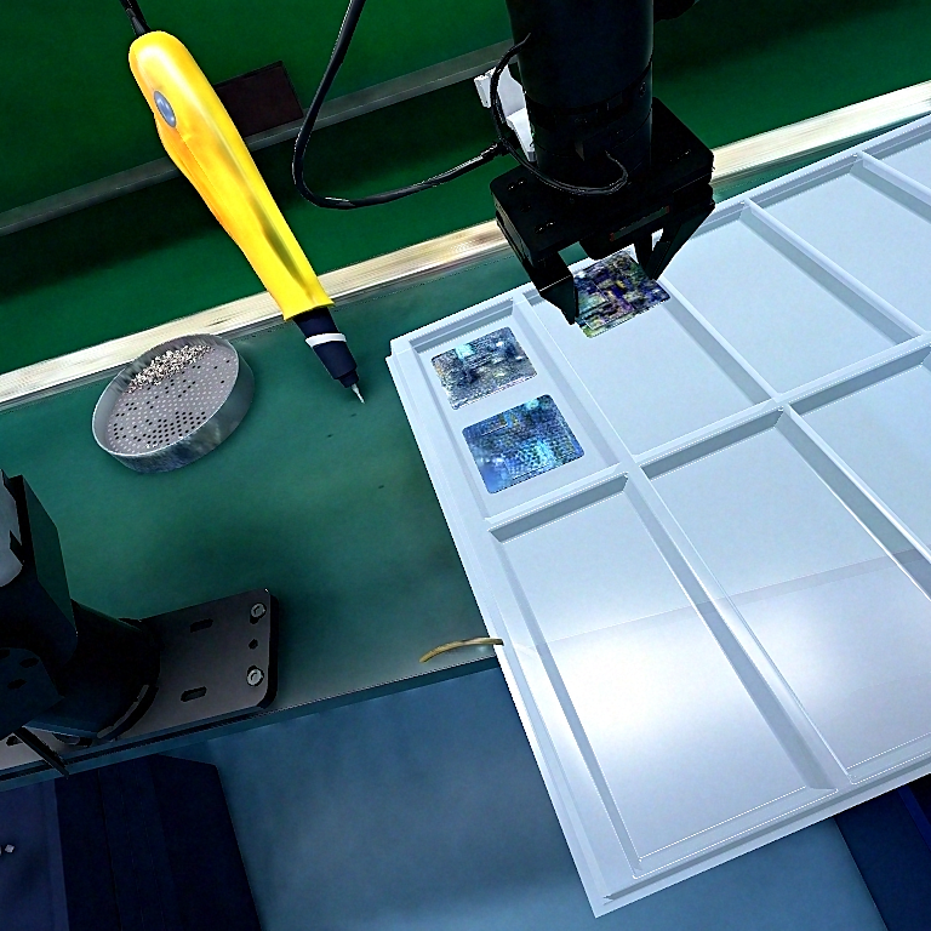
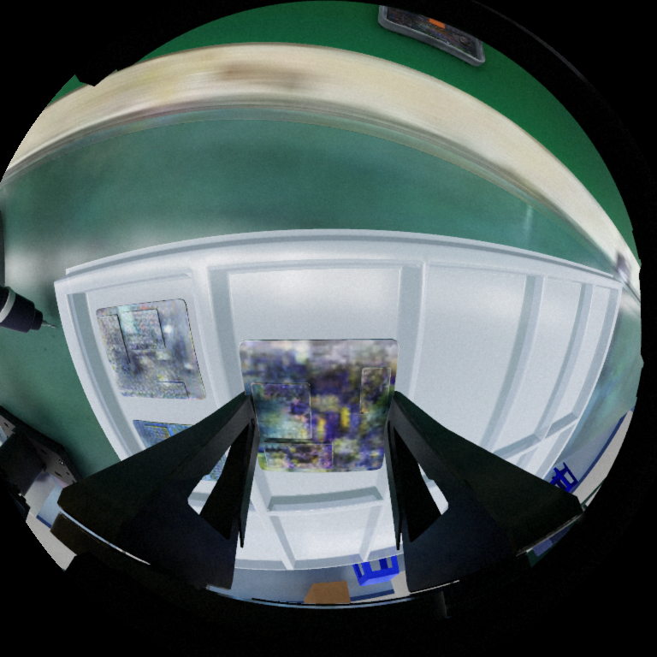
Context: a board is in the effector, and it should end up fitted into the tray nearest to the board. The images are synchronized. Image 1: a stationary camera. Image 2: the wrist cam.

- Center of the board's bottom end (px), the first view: [607, 292]
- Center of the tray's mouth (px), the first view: [631, 338]
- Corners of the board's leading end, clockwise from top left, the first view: [549, 287], [623, 250], [672, 298], [588, 339]
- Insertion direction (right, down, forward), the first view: [0.22, 0.54, 0.81]
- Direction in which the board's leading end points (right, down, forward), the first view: [0.33, 0.55, 0.77]
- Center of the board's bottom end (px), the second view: [319, 417]
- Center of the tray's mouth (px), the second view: [323, 431]
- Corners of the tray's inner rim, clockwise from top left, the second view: [207, 269], [423, 262], [384, 500], [266, 512]
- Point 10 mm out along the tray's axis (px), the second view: [325, 445]
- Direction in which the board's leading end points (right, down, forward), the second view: [-0.02, -0.27, 0.96]
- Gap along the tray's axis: 21 mm
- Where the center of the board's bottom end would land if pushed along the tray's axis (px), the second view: [315, 389]
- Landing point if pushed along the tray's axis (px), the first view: [607, 315]
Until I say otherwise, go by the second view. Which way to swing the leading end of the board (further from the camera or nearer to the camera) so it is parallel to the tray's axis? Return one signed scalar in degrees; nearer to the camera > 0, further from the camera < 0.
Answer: +4.3
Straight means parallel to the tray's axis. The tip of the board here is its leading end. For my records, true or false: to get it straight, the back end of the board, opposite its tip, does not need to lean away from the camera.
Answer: False
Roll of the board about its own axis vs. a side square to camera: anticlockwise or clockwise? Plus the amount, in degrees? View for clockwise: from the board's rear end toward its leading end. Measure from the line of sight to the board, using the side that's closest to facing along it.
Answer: 1.5 deg anticlockwise
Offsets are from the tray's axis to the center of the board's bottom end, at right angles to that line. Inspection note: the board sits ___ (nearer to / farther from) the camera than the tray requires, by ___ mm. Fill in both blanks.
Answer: Nearer to, 28 mm
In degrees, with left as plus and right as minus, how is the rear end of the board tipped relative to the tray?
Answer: +5.4°
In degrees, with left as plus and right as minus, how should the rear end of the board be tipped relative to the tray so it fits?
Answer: -5.4°
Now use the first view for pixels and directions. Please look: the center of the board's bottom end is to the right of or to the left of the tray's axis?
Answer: Left
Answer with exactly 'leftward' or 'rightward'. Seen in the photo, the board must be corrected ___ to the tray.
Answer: rightward
